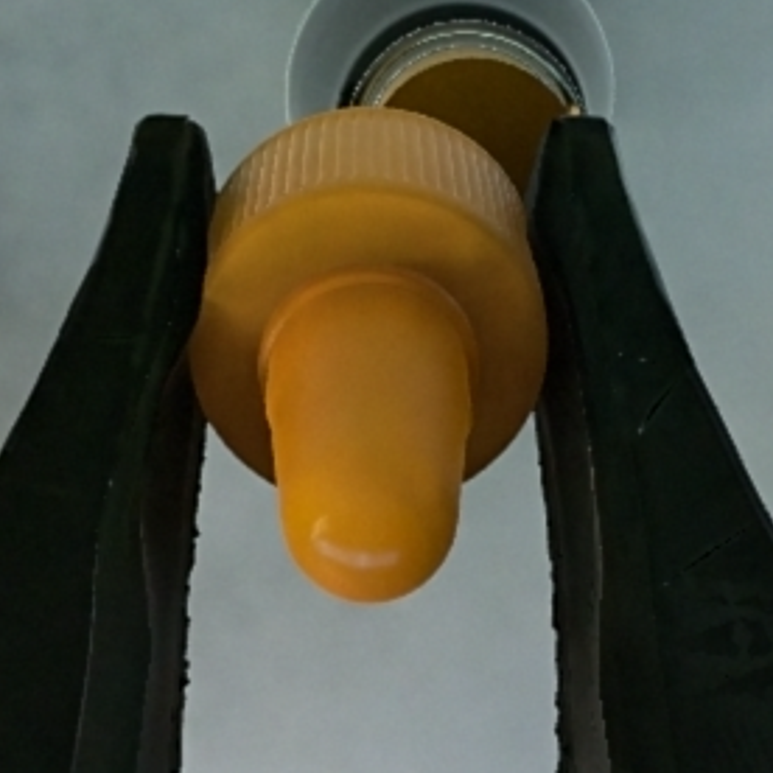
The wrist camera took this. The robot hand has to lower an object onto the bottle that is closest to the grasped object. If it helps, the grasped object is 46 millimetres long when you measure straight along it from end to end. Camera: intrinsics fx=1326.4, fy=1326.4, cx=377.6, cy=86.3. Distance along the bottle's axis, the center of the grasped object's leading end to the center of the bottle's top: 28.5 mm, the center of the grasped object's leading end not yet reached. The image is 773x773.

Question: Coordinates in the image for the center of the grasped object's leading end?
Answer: (367, 262)
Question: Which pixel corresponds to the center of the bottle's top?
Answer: (472, 165)
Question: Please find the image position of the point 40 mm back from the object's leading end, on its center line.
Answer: (373, 505)
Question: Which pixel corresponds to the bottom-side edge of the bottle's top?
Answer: (471, 272)
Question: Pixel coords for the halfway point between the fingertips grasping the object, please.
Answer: (370, 164)
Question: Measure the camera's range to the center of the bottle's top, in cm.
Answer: 15.6 cm
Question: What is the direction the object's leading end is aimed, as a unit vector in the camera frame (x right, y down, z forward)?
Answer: [-0.02, -0.28, 0.96]
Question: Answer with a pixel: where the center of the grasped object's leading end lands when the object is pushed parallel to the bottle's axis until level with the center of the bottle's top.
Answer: (372, 202)
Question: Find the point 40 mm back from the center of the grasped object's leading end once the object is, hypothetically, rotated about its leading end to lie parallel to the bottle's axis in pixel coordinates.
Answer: (355, 410)
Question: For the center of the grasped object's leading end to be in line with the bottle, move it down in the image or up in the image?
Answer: Up
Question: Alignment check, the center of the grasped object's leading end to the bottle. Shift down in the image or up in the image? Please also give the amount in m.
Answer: Up, 0.0044 m
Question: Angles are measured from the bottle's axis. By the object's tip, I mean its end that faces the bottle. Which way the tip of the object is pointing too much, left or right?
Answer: It points too much to the left.
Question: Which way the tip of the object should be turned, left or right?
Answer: It should be turned to the right.
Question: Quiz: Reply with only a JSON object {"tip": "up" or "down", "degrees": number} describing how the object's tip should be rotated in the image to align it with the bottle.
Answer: {"tip": "down", "degrees": 10}
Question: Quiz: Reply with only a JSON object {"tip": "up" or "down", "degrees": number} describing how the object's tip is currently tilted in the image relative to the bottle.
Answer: {"tip": "up", "degrees": 10}
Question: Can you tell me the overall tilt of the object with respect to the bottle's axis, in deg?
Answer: 10 degrees
